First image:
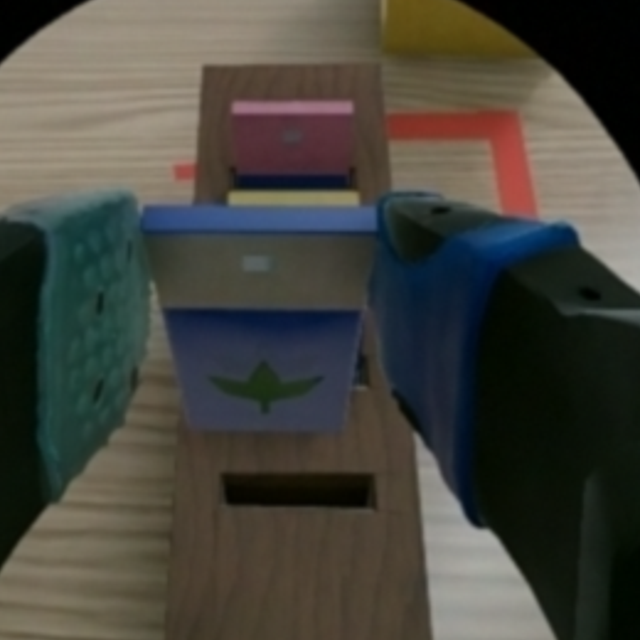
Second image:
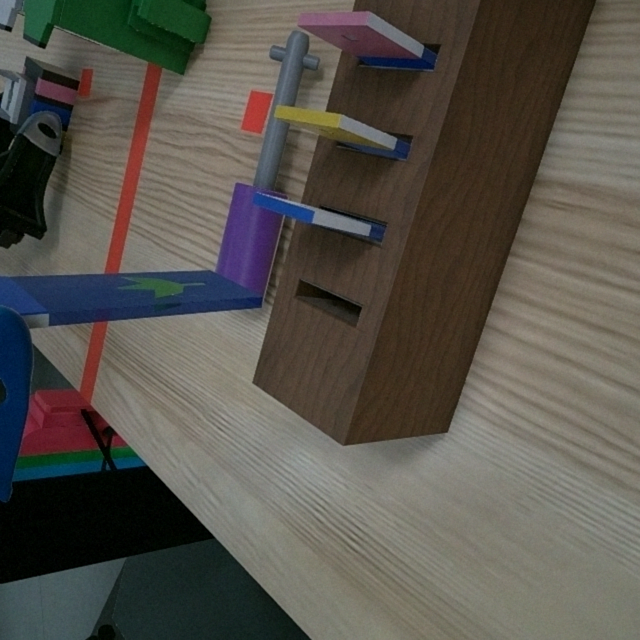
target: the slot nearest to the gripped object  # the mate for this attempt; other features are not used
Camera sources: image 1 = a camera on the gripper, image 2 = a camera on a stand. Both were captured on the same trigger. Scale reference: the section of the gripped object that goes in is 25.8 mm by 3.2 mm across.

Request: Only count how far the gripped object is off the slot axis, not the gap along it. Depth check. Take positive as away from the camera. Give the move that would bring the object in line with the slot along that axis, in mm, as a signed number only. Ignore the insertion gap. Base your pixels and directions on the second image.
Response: -4.9
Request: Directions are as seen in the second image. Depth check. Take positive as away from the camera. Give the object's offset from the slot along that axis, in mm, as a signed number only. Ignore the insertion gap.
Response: +4.9
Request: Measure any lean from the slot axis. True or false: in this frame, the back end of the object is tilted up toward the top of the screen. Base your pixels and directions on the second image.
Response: False
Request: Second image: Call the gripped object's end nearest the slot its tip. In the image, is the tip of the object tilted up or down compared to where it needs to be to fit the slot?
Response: up
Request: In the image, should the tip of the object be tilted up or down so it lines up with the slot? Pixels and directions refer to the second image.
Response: down
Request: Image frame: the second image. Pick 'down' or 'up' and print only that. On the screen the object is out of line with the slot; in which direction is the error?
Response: up
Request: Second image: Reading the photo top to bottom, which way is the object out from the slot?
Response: Toward the top
